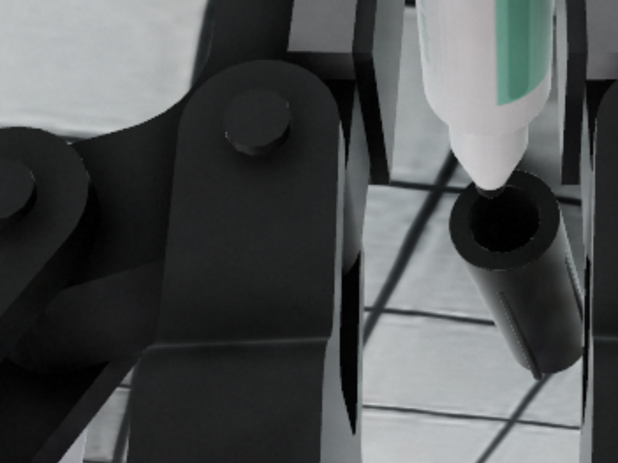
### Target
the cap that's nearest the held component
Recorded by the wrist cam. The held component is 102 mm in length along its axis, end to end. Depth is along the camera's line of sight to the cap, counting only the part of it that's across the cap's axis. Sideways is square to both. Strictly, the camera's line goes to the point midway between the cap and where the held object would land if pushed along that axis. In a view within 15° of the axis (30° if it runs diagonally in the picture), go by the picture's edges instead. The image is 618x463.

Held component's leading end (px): (490, 184)
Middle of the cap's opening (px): (503, 218)
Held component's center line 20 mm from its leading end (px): (488, 111)
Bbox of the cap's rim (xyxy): [468, 186, 539, 251]
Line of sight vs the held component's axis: 27°
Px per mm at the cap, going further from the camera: 6.3
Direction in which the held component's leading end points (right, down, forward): [-0.02, 0.56, 0.82]
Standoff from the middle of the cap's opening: 10 mm
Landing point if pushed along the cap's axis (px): (503, 217)

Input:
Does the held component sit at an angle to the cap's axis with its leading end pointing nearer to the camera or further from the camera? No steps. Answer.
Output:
Further

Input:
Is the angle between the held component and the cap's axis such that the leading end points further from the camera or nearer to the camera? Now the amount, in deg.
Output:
4° further

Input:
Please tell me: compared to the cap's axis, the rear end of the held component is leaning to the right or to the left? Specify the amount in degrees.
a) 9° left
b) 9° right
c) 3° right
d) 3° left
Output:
b

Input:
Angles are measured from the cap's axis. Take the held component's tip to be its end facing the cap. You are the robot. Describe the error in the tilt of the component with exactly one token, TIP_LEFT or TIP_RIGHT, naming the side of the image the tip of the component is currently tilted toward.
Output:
TIP_LEFT
